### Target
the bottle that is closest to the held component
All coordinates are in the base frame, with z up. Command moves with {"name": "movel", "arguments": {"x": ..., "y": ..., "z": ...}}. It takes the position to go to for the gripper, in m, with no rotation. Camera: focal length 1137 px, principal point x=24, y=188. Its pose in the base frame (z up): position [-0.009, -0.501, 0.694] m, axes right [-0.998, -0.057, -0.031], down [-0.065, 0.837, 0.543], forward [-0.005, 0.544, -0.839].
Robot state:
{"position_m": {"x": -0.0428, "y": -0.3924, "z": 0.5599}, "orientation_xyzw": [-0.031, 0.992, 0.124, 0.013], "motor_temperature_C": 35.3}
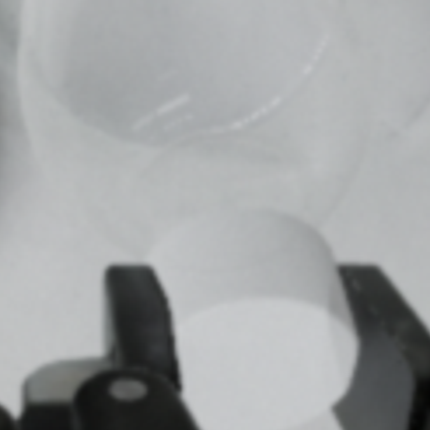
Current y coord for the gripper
-0.3924

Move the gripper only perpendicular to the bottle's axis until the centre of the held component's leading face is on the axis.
{"name": "movel", "arguments": {"x": -0.0436, "y": -0.3909, "z": 0.5599}}

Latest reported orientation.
[-0.031, 0.992, 0.124, 0.013]

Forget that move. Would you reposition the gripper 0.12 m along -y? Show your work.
Now at {"x": -0.0428, "y": -0.3924, "z": 0.5599}
Move by {"x": 0.0000, "y": -0.1200, "z": 0.0000}
x: -0.0428 + 0.0000 = -0.0428
y: -0.3924 - 0.1200 = -0.5124
z: 0.5599 + 0.0000 = 0.5599
Final answer: {"name": "movel", "arguments": {"x": -0.0428, "y": -0.5124, "z": 0.5599}}
